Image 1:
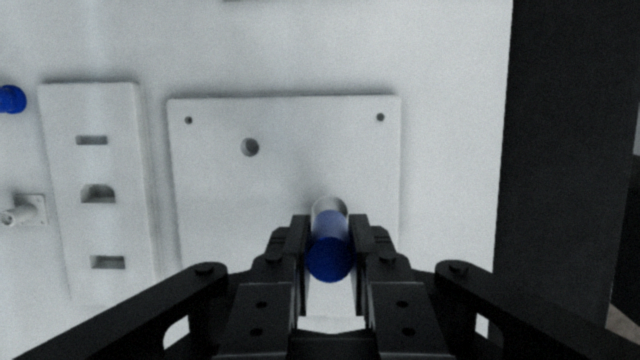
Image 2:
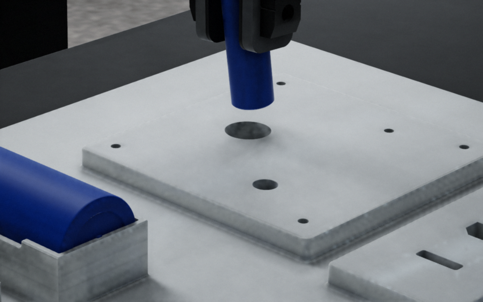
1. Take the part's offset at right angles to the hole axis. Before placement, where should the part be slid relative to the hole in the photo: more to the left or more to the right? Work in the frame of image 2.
It should be slid more to the left.
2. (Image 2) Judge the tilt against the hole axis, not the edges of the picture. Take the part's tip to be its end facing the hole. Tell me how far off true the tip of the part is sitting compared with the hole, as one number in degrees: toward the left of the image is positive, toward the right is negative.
-6.3°
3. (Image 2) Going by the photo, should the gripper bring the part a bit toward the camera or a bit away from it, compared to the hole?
A bit toward the camera, 3.2 mm.
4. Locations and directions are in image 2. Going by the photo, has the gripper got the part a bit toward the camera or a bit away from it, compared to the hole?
A bit away from the camera, 3.2 mm.
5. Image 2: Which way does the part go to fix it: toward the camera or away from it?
Toward the camera, 3.2 mm.
